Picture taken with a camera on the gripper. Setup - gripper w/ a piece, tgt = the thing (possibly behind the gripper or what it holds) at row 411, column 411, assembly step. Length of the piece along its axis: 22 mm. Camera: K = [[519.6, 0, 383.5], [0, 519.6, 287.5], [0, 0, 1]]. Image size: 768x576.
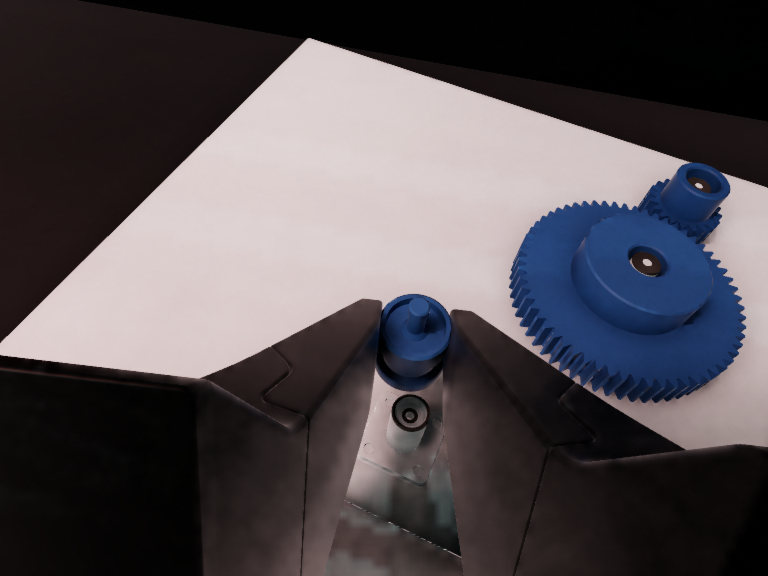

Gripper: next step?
Swing the piece's rear end 4 degrees away from the camera, pivoting on its bottom. Shift the piece 3.6 mm right and 6.1 mm towards the camera. Then push it straight on.

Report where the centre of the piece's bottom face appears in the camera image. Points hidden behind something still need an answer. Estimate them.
(408,358)

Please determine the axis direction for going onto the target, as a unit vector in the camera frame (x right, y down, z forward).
[-0.08, 0.56, 0.82]

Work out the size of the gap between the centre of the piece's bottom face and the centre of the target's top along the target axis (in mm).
11.5 mm

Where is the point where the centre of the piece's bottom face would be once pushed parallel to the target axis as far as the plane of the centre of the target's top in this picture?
(402,381)

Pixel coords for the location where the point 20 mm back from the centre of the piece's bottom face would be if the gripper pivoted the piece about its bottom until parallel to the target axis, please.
(422,304)
